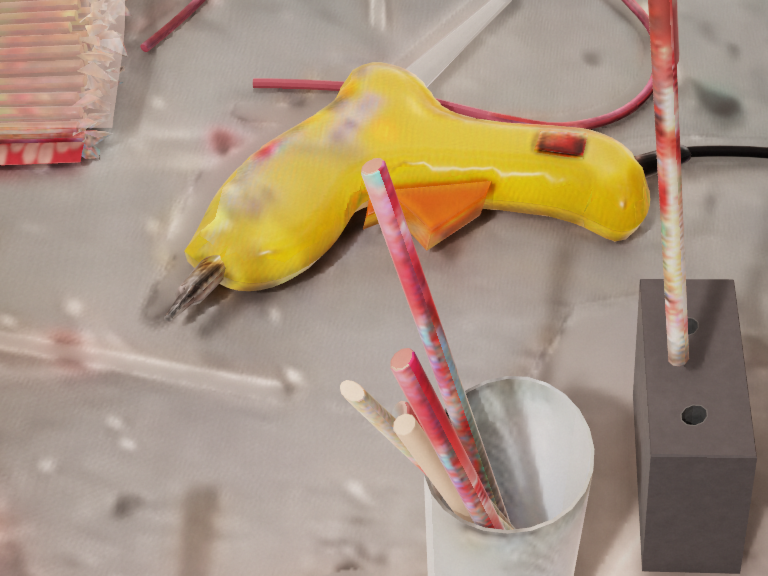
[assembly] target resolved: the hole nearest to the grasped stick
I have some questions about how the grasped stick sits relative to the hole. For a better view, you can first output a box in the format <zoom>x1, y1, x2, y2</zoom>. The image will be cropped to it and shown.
<zoom>568, 250, 768, 450</zoom>
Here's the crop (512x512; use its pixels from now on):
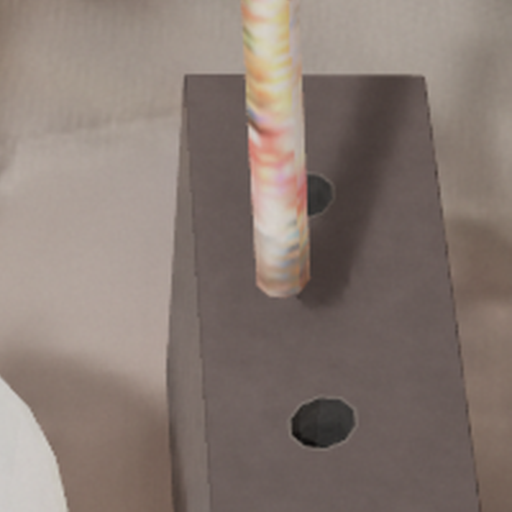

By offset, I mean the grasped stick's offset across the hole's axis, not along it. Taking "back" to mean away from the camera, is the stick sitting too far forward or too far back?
too far back

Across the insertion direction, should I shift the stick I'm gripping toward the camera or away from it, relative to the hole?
I should shift it toward the camera.

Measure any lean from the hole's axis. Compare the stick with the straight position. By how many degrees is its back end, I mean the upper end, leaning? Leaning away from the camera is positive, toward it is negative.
-5°

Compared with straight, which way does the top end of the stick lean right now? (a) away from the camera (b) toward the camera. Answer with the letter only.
b

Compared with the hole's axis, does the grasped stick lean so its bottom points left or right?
Right

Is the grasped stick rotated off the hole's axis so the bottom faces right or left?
Right
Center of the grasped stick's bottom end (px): (283, 280)
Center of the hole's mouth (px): (322, 422)
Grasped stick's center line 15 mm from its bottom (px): (278, 167)
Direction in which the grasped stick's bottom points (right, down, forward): [0.17, 0.68, 0.71]
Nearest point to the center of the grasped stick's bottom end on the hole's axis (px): (334, 313)
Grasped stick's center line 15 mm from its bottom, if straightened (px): (294, 157)
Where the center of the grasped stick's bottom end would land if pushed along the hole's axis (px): (273, 389)
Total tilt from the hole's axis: 7°
